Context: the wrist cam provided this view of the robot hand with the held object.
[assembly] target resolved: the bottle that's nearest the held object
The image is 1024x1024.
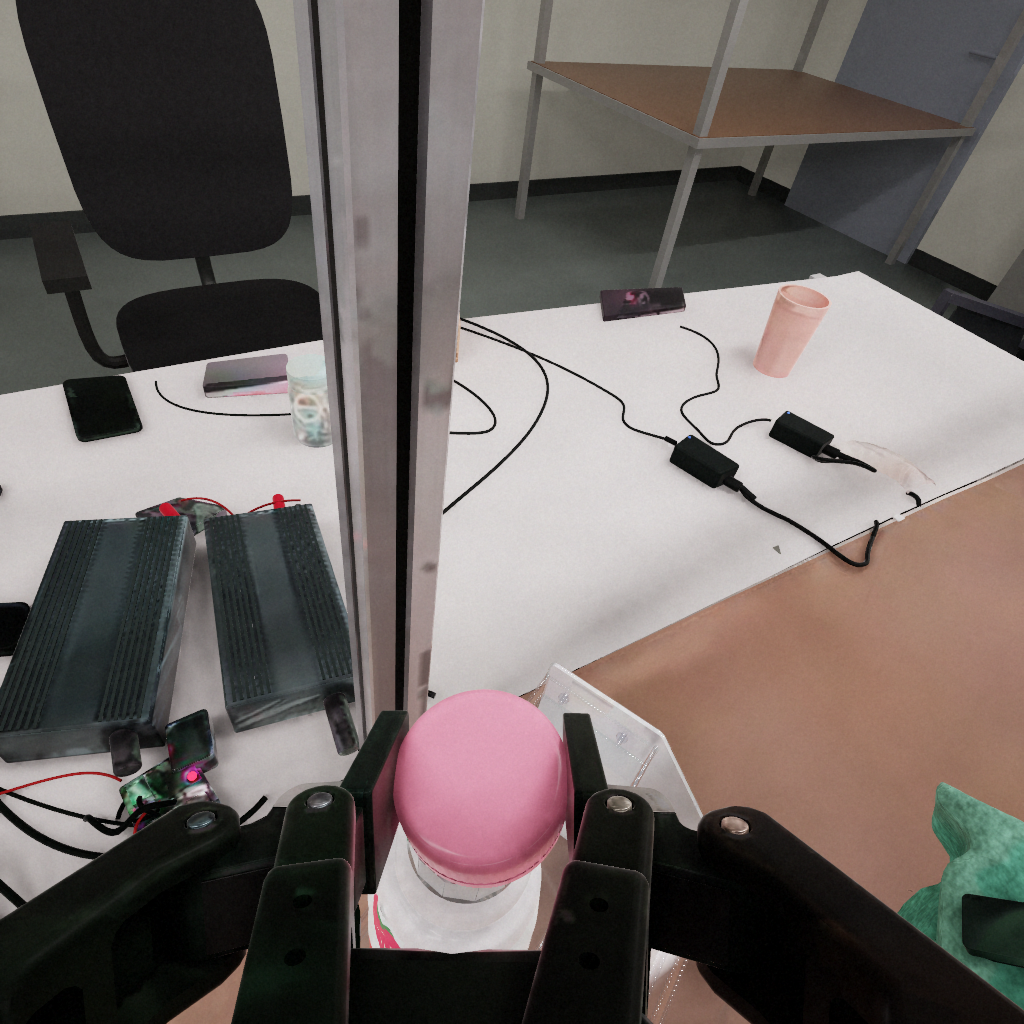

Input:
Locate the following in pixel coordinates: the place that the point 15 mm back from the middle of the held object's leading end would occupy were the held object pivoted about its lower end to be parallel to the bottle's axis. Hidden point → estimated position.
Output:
(490, 765)
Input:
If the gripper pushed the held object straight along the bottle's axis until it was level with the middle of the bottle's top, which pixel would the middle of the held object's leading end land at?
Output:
(474, 834)
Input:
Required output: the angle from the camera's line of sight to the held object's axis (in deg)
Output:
16 degrees
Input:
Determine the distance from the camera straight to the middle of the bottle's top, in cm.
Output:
19.4 cm
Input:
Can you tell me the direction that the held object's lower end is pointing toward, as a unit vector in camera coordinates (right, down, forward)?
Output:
[0.01, 0.64, 0.77]
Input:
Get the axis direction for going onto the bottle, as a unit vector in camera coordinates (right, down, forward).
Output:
[-0.12, 0.70, 0.70]
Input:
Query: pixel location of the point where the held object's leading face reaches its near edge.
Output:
(464, 886)
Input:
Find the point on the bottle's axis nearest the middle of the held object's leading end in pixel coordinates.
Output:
(480, 774)
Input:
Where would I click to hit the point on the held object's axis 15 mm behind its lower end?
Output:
(481, 772)
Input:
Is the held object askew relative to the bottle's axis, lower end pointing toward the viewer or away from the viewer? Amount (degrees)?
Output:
Away, 7 degrees
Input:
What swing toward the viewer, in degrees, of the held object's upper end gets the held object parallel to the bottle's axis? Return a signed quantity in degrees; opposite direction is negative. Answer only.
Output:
-7
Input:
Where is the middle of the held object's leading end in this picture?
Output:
(484, 792)
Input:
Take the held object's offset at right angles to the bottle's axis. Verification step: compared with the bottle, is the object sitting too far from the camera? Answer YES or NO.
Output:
NO
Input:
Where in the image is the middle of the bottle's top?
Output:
(471, 817)
